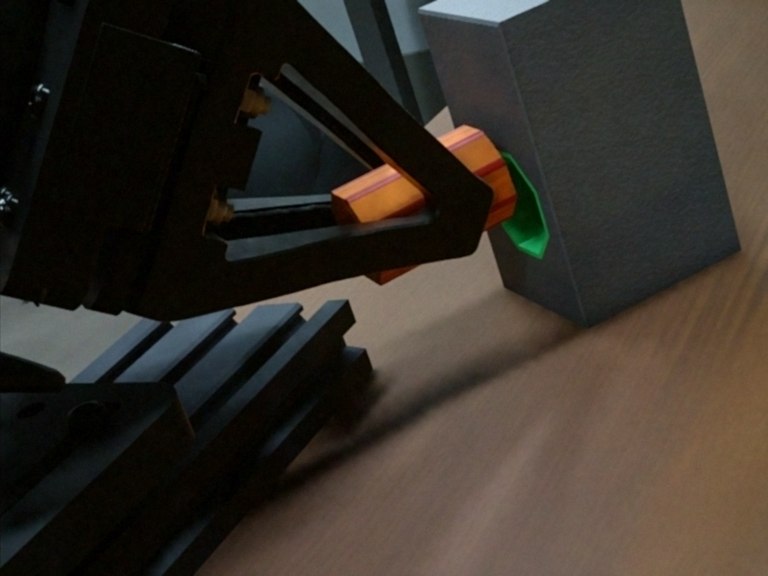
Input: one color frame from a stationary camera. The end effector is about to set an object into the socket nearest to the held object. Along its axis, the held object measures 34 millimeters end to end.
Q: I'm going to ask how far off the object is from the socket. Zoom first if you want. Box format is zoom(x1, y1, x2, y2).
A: zoom(310, 30, 600, 320)
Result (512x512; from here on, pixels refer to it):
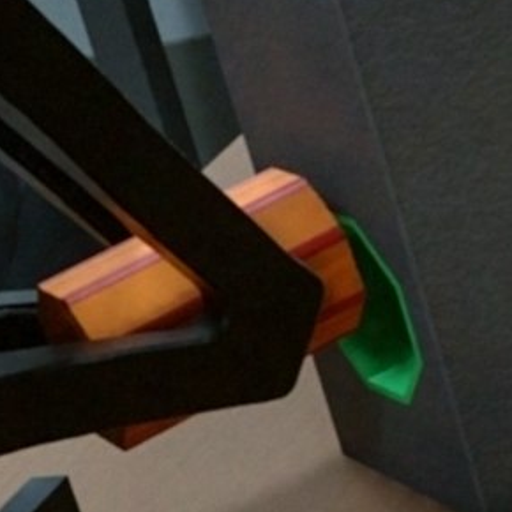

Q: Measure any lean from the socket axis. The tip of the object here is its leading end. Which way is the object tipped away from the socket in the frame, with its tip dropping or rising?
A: rising

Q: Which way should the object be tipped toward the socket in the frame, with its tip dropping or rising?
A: dropping

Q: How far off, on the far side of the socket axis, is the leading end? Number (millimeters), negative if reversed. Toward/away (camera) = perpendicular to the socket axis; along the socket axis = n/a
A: -7

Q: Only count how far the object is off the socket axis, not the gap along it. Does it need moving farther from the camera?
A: Yes.

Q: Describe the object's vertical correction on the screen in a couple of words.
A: Move it down

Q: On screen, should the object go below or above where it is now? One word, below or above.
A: below

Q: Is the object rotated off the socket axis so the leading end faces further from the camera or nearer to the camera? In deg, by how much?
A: nearer, 1°

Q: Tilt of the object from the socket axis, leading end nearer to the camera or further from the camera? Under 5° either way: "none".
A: none

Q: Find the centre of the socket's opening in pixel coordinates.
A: (360, 305)

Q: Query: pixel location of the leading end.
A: (316, 248)

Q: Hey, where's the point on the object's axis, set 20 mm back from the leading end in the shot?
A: (178, 319)

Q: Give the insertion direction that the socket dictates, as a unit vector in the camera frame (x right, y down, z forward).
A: [0.86, -0.42, 0.28]

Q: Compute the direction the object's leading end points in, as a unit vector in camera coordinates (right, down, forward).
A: [0.86, -0.45, 0.25]

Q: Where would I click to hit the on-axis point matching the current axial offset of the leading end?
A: (328, 320)

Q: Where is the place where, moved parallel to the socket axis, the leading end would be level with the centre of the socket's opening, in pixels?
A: (349, 233)
